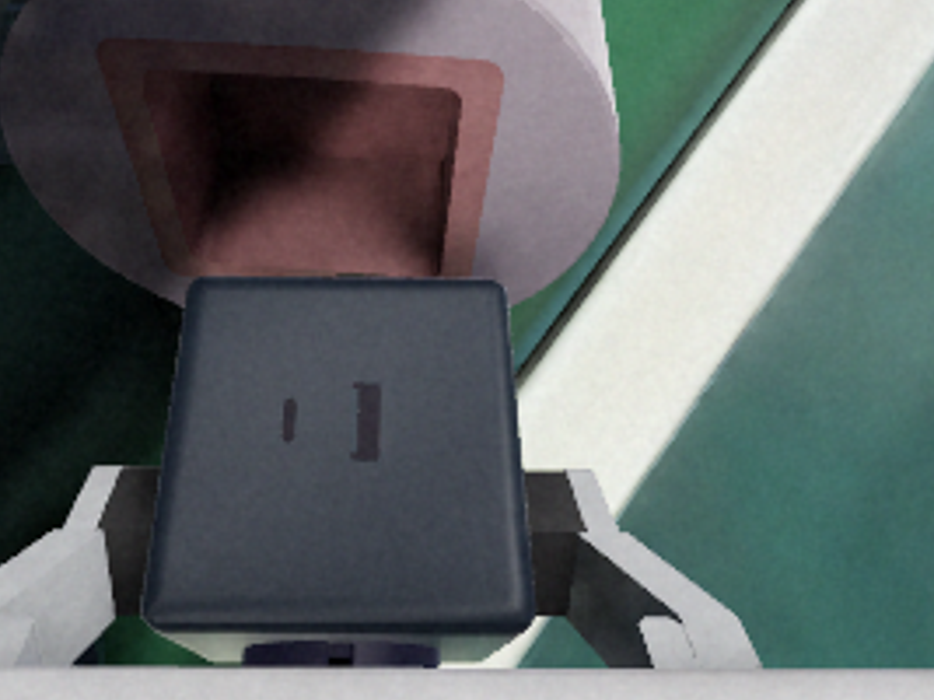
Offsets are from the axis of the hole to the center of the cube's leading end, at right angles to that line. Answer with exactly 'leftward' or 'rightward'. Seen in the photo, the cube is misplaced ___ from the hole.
rightward
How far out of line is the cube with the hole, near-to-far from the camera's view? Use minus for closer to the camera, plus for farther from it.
+19.6 mm
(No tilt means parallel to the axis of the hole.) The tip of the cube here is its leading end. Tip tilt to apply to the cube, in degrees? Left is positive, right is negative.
-5°
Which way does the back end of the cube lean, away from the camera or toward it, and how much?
Away from the camera, 6 degrees.
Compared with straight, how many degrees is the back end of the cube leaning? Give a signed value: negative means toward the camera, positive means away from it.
+6°
